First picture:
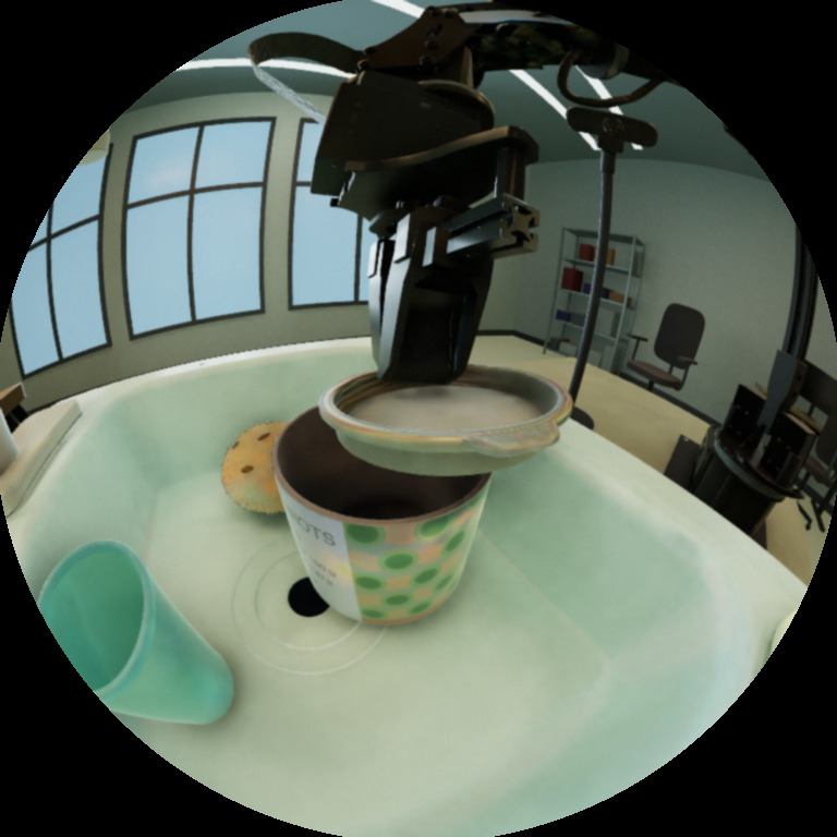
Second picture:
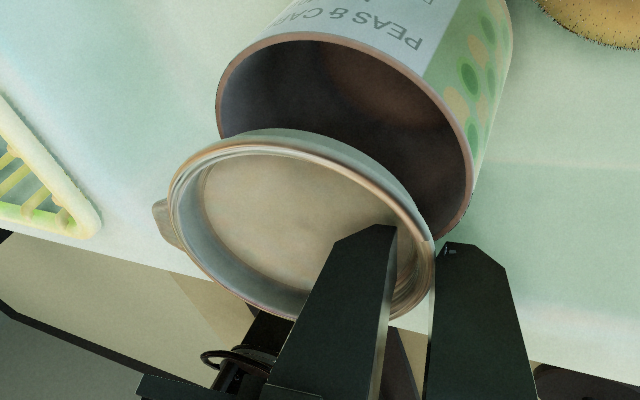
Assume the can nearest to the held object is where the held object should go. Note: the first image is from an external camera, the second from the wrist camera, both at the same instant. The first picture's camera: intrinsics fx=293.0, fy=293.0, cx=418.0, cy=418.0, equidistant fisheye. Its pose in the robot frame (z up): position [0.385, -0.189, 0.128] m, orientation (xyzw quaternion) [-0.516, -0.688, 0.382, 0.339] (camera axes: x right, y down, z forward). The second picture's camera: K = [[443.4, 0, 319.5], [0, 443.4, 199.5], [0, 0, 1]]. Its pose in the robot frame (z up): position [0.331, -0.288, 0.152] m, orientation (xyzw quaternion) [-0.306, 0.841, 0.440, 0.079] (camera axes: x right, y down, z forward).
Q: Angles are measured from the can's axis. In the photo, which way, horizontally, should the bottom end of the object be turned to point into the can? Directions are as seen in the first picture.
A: Left
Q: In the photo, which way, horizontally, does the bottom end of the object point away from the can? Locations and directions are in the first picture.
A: Right
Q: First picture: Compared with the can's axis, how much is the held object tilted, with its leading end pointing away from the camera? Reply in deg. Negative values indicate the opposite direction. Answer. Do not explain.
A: -7
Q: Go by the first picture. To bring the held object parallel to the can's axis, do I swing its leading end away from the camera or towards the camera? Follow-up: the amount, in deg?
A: Away, 7°
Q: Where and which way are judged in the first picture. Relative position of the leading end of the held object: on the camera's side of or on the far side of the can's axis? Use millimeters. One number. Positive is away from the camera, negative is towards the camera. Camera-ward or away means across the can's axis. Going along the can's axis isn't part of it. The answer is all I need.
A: 0.8
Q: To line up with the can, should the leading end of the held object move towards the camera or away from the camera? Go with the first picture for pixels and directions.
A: Towards
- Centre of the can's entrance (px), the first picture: (383, 438)
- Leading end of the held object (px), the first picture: (445, 418)
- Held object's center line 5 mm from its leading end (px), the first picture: (445, 400)
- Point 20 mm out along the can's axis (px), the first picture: (384, 371)
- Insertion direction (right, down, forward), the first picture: [-0.07, 0.88, 0.48]
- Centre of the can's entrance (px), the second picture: (333, 163)
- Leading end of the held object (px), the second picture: (305, 224)
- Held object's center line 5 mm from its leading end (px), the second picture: (299, 239)
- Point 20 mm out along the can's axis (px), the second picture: (295, 225)
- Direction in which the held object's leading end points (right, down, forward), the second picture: [0.26, -0.68, 0.69]
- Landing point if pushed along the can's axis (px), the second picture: (317, 203)
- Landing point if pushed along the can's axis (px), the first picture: (442, 441)
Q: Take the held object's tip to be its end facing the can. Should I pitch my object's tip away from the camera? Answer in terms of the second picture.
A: No.
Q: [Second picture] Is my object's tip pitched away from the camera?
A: Yes.
